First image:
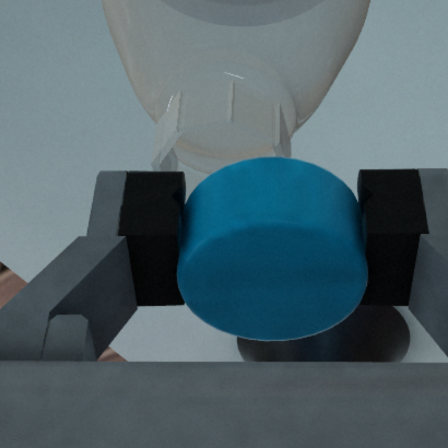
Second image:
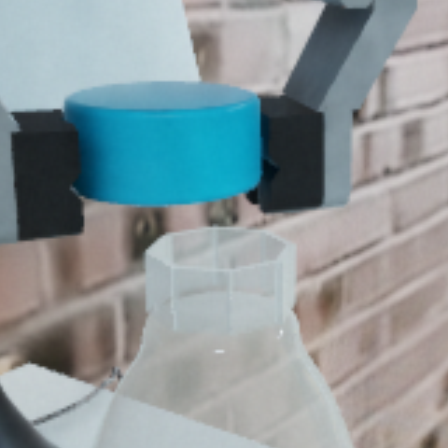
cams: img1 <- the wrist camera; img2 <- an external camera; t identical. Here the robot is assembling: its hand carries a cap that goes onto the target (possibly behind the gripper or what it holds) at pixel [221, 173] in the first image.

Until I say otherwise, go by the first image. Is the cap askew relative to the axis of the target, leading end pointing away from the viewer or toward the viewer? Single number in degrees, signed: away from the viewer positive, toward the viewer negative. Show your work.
Leading end at (271, 220)
10 mm back along its center line: (271, 263)
If it were straight, that would be at (270, 263)
The difference has a component of 0.8 px away from the viewer
At about 4.08 px/mm, that's 0.8 / 4.08 = 0.2 mm
Its tail end leans asin(0.2 / 10) = 1° that way, so its leading end points toward the viewer
Answer: -1
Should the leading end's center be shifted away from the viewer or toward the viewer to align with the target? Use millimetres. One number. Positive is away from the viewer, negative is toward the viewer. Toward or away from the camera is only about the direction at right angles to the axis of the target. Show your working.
The first image: leading end at (271, 220), target at (221, 173)
The second image: leading end at (167, 183), target at (221, 247)
Let g be the gap along the axis, d the offset away from the first image's camera, and s the offset to the right in the first image
s ≈ 9.2 mm
In the first image it looks 7.3 mm out along the axis: 0.67 g + 0.74 d - 0.03 s = 7.3
In the second image it looks 10.7 mm out along the axis: 0.95 g + 0.31 d - 0.07 s = 10.7
Solving: g = 12.2 mm, d = -0.8 mm
Answer: +0.8
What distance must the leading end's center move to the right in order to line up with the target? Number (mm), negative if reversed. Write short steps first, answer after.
Leading end at (271, 220), target at (221, 173)
Gap along the axis ≈ 12.2 mm
Pushed straight on, it lands at (272, 172)
Its miss has a component of 50.8 px to the right
Scale that way ≈ 5.52 px/mm
Offset = 50.8 / 5.52 = 9.2 mm
Answer: -9.2
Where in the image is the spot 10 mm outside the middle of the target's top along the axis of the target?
(218, 212)
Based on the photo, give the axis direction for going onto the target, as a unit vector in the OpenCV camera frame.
[0.06, -0.73, 0.68]
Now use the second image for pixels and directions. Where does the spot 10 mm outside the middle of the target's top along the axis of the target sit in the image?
(221, 191)
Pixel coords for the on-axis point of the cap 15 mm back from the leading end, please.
(163, 94)
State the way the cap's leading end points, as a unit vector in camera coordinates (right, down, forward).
[-0.03, 0.97, 0.26]
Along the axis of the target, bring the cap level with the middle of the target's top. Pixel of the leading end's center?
(168, 253)
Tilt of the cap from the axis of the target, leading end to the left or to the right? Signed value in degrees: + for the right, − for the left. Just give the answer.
+1
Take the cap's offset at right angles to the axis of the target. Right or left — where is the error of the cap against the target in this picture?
Left
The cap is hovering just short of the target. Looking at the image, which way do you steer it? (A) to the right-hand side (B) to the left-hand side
A
